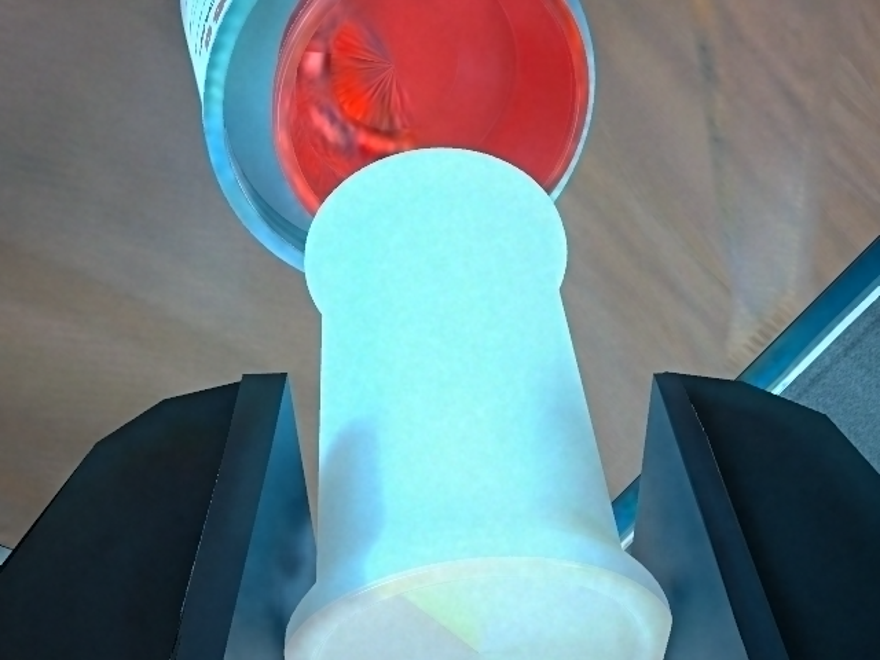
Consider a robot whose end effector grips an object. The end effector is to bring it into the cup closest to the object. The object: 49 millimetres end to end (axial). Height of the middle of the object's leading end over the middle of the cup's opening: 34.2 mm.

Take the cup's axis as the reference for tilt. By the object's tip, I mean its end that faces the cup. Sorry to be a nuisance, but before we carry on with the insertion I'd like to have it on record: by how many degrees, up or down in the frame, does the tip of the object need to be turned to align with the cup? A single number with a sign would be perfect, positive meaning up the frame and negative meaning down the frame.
-11°
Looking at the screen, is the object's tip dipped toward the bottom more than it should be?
No
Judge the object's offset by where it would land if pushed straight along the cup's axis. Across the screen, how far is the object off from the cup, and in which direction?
10.5 mm to the left
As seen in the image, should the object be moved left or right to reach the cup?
Right
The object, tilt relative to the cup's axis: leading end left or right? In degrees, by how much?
right, 12°
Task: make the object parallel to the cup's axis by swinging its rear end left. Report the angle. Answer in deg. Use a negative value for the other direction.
-12
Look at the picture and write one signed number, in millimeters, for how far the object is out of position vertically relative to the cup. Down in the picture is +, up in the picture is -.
+4.0 mm
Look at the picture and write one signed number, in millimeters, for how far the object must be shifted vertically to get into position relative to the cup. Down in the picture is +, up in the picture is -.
-4.0 mm
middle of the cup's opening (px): [439, 116]
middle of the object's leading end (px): [435, 257]
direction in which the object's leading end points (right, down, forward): [-0.07, -0.68, 0.73]
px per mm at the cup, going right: 6.7
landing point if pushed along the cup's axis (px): [369, 150]
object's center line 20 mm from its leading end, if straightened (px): [494, 351]
